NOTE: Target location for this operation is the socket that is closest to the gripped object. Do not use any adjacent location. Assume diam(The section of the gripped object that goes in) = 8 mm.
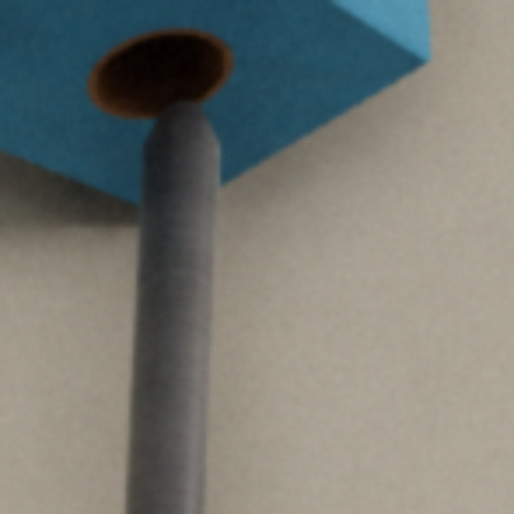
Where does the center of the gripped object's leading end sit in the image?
(182, 120)
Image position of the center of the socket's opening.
(160, 76)
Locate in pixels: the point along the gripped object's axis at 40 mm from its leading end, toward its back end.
(167, 463)
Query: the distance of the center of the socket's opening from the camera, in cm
18.1 cm
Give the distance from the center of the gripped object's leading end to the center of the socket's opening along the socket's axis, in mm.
4.4 mm
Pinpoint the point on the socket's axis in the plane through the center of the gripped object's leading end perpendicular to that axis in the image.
(164, 122)
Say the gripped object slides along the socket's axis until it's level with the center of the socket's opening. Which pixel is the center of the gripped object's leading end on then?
(178, 73)
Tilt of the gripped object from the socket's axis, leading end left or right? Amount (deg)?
Right, 7.0°
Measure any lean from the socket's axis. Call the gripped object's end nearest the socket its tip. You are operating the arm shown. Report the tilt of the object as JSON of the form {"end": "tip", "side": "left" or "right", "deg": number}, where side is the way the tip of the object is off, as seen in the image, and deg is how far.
{"end": "tip", "side": "right", "deg": 7.0}
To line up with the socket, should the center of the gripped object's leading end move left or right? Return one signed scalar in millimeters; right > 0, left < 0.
-1.9
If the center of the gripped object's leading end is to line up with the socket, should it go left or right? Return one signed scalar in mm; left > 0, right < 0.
1.9
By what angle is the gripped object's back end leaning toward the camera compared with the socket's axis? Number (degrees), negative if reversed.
19.9
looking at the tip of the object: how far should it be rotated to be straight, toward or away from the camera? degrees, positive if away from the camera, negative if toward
-19.9°
